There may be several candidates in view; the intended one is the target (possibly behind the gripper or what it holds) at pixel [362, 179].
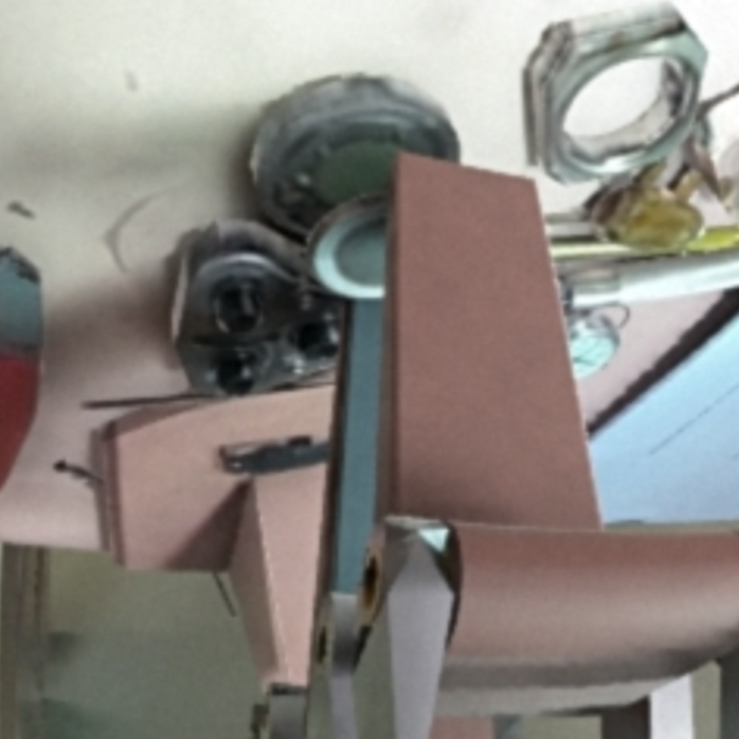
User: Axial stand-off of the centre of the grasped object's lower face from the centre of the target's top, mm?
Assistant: 9.4 mm

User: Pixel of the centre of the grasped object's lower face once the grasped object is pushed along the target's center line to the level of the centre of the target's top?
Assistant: [369, 195]

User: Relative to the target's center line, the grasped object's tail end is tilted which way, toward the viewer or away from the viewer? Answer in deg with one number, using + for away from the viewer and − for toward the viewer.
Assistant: -1

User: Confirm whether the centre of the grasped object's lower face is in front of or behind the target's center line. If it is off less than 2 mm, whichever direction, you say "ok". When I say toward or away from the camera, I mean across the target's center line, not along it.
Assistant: Behind

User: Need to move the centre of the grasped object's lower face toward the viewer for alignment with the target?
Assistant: Yes

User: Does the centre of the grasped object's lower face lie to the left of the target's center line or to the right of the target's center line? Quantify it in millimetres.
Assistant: 0.3 mm right

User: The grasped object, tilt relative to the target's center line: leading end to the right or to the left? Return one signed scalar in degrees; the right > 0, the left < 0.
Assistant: 2
